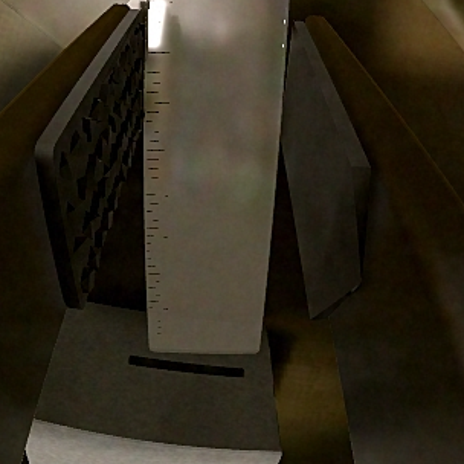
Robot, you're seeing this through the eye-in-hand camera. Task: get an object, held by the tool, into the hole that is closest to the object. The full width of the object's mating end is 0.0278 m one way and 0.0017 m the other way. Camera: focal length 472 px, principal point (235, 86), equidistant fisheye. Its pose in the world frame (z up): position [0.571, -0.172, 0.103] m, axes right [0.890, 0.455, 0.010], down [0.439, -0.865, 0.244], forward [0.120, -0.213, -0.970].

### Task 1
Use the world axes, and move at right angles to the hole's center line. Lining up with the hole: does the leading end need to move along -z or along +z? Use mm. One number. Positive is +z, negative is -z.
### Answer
3.3
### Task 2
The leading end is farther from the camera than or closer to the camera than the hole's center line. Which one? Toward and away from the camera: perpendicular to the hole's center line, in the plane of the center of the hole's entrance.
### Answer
farther
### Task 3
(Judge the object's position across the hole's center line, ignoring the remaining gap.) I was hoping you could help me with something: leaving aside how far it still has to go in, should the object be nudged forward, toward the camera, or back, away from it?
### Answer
forward
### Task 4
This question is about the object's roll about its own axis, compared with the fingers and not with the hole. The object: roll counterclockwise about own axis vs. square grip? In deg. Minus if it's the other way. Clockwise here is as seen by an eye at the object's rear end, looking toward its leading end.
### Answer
0
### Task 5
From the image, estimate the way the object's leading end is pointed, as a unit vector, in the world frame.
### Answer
[0.41, -0.91, 0.06]
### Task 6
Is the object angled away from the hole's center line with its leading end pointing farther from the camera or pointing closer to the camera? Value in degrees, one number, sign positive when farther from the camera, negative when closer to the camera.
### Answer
-3
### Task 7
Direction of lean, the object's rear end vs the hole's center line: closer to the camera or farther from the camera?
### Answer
farther
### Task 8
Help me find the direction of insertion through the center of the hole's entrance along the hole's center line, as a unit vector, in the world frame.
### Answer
[0.31, -0.95, 0.00]
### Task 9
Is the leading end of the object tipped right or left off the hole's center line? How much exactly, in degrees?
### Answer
right, 6 deg
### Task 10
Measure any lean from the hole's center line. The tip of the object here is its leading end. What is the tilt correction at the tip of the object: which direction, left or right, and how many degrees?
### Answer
Left, 6°
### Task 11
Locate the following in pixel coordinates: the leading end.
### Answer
(203, 353)
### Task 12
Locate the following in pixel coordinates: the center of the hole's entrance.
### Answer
(186, 367)
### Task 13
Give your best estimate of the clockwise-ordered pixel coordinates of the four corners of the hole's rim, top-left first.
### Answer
(129, 354), (244, 368), (244, 377), (127, 364)
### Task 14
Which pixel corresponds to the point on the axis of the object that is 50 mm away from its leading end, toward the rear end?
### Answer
(209, 174)
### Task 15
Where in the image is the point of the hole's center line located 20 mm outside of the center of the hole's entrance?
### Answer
(195, 311)
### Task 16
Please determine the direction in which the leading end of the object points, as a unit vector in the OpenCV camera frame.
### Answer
[-0.05, 0.98, 0.18]
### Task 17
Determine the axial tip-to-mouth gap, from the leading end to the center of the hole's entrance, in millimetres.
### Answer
2.9 mm
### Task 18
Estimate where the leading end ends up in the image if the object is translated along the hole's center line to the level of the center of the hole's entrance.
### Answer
(202, 360)
